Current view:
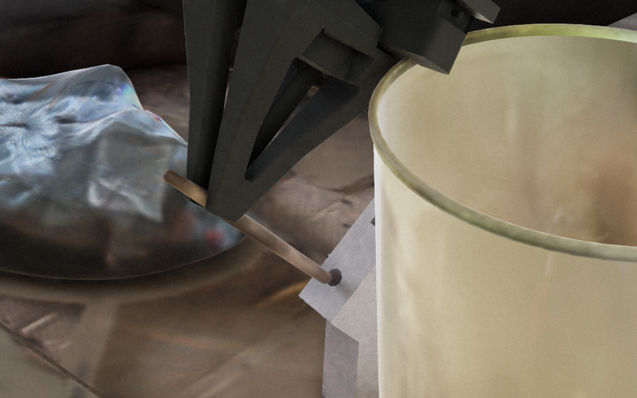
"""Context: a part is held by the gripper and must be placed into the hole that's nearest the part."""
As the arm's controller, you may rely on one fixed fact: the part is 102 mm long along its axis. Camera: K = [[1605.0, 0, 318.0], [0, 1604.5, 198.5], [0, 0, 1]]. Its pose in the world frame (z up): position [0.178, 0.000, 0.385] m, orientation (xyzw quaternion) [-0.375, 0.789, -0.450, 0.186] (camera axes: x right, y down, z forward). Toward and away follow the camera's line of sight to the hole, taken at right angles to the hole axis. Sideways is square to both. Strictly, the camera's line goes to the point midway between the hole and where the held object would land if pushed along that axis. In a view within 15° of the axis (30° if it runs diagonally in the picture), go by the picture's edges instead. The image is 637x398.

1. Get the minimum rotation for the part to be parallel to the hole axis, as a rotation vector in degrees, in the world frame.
[1, 0, 0]
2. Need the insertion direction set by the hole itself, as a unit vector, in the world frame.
[0.00, -0.70, -0.72]
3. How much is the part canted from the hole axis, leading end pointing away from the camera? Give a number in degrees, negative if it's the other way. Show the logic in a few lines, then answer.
If it were straight, the part would be seen about 37° from end-on
It's seen about 38° from end-on
Its tail end leans 38 - 37 = 1° away from the camera, so its leading end points toward the camera
Answer: -1
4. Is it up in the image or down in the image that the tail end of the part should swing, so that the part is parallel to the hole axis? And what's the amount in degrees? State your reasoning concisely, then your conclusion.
Leading end at x=328, y=279
50 mm back along its center line: x=254, y=231
If it were straight, that would be at x=256, y=229
The difference has a component of 3.1 px down in the image
At about 2.89 px/mm, that's 3.1 / 2.89 = 1.1 mm
Its tail end leans asin(1.1 / 50) = 1° that way, so its leading end points up in the image
Answer: Up, 1°
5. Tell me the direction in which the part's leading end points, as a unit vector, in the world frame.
[-0.01, -0.71, -0.70]
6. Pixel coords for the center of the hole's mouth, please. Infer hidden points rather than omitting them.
x=333, y=277
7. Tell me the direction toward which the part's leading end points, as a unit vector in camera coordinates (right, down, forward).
[0.52, 0.37, 0.77]
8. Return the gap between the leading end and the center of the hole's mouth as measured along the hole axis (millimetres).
2.5 mm
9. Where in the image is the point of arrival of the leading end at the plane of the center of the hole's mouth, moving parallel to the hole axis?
x=331, y=282
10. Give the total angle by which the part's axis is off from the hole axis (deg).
1°
